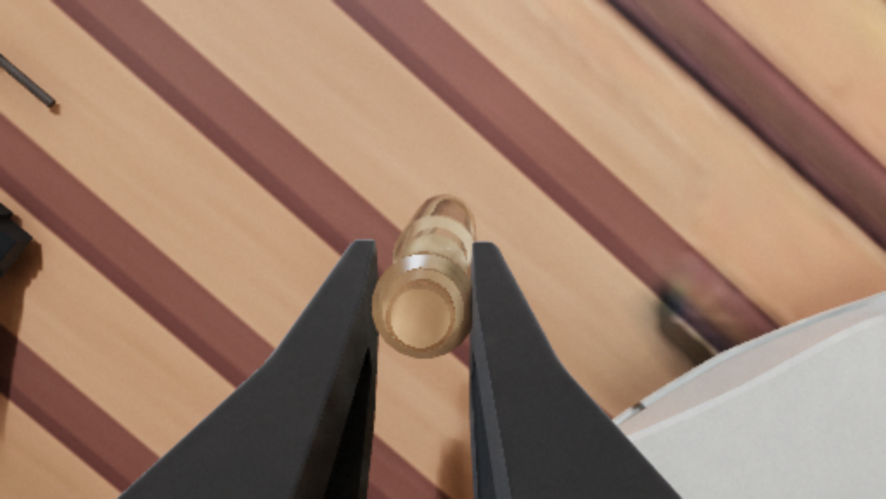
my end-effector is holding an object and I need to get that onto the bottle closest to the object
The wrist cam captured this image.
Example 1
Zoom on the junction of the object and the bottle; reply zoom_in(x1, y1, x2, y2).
zoom_in(310, 190, 520, 400)
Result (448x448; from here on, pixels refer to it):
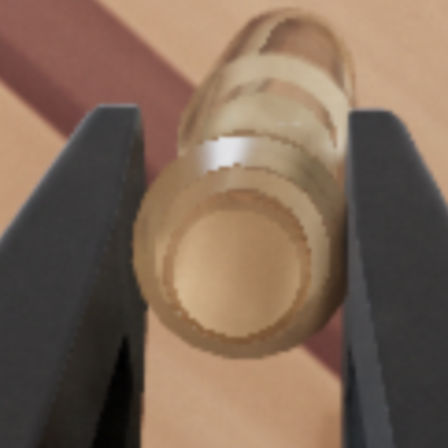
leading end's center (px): (249, 231)
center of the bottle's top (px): (263, 167)
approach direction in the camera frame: [0.04, -0.13, 0.99]
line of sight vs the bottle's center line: 9°
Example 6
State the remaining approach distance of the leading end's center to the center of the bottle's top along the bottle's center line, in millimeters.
Hard to tell when looking along the axis: about 0 to 6 mm. A side view would settle it.
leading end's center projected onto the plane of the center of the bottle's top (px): (251, 224)
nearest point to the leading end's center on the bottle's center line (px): (261, 173)
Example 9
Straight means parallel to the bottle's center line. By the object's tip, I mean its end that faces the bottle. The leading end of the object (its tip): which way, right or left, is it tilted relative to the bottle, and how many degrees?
Left, 2°
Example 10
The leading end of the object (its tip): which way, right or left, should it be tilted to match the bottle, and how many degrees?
Right, 2°
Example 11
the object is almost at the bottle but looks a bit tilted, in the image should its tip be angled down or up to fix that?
its tip should be angled up.
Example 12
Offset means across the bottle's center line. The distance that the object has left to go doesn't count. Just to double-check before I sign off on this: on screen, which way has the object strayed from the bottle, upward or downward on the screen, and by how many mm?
Downward, 4.0 mm
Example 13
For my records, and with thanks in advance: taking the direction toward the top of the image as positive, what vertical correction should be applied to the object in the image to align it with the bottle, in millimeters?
+4.0 mm
